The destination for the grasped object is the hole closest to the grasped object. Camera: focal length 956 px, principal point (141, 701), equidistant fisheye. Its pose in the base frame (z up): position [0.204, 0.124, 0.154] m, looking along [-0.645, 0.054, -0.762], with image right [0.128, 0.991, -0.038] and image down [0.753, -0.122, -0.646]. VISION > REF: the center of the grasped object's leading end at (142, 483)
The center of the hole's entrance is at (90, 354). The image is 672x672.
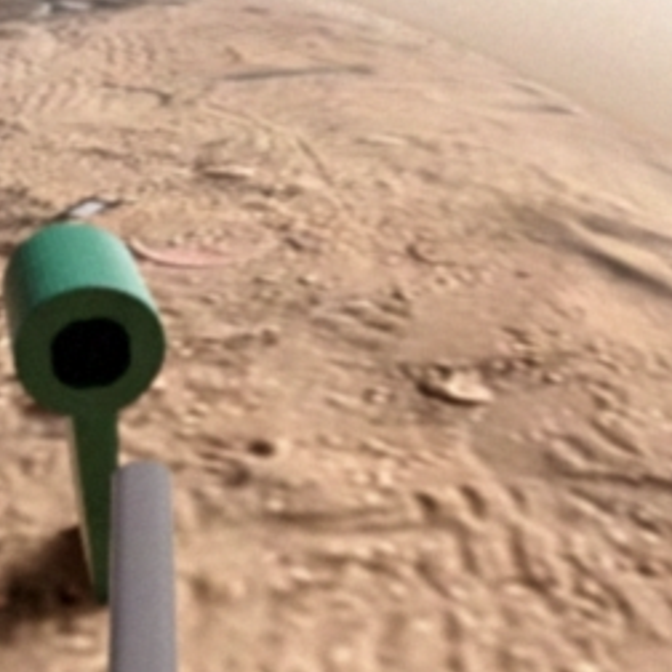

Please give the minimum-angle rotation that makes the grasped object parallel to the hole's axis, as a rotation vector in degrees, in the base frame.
[0, -5, 11]
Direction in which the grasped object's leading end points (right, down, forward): [0.00, -0.82, 0.58]
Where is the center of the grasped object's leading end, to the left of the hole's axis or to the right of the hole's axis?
Right
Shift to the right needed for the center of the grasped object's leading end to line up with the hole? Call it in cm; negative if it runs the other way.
-0.2
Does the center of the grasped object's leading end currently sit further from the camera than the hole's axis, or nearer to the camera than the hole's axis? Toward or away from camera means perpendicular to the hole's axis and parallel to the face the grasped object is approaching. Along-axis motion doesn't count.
Further
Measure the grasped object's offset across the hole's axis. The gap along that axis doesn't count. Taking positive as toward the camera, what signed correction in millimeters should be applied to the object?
+4 mm
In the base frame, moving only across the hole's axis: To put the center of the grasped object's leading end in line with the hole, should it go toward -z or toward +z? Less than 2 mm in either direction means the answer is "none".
+z
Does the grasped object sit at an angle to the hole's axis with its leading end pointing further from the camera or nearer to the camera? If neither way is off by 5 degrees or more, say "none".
none
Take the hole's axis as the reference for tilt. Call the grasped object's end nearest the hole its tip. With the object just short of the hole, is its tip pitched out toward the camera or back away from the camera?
Out toward the camera
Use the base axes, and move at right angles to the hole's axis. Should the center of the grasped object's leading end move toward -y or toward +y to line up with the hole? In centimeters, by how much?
0.2 cm -y
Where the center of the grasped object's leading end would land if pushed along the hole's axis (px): (104, 367)
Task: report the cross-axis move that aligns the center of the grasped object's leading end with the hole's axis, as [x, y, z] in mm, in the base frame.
[0.1, -2.4, 3.3]
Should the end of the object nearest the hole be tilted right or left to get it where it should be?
left
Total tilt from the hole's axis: 12 degrees
